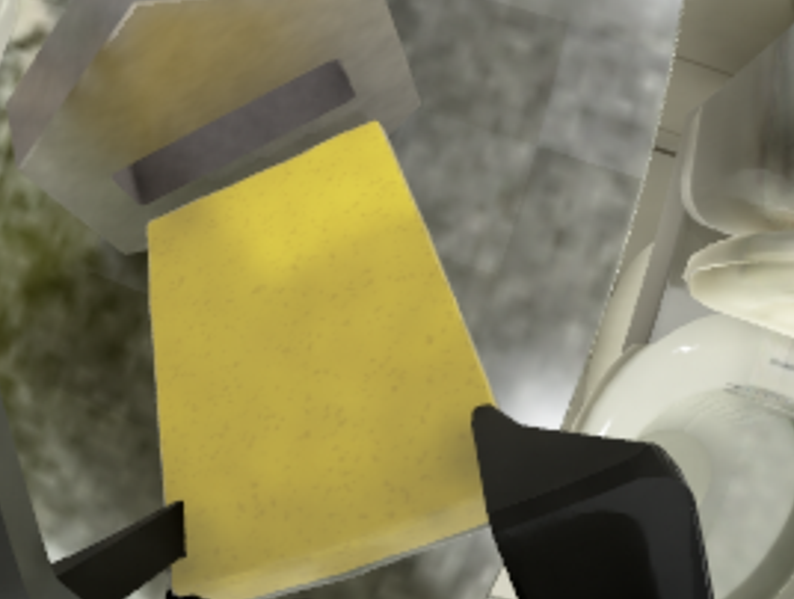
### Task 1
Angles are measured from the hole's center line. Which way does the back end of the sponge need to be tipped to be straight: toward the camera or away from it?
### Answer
The back end needs to be tipped away from the camera.
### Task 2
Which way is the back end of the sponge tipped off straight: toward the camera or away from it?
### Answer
The back end is tipped toward the camera.
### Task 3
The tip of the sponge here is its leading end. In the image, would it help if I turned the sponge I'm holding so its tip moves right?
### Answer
No
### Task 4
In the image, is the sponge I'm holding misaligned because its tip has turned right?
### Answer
Yes
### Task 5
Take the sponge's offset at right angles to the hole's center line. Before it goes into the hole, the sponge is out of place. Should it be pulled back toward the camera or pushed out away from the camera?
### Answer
Pulled back
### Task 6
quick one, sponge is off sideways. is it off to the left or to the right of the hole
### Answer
to the right
